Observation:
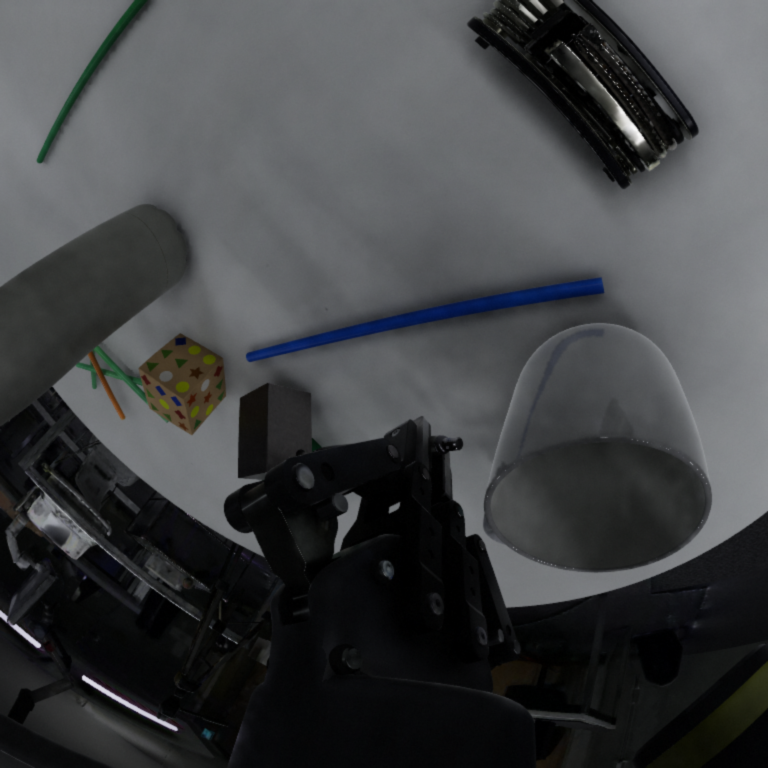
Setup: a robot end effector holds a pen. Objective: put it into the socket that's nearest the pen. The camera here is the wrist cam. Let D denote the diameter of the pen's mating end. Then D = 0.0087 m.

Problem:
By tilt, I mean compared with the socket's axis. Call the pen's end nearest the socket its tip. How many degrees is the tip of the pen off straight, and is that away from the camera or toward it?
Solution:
13°, away from the camera
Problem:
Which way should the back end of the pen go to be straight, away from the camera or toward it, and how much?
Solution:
Away from the camera, 13 degrees.
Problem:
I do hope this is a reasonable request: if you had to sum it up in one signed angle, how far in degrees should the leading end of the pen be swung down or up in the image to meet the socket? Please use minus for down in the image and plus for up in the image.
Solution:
-5°
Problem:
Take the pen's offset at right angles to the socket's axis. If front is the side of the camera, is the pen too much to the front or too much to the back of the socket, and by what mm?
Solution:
Too much to the back, 2.0 mm.
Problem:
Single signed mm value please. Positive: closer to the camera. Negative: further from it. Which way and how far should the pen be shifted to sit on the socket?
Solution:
2.0
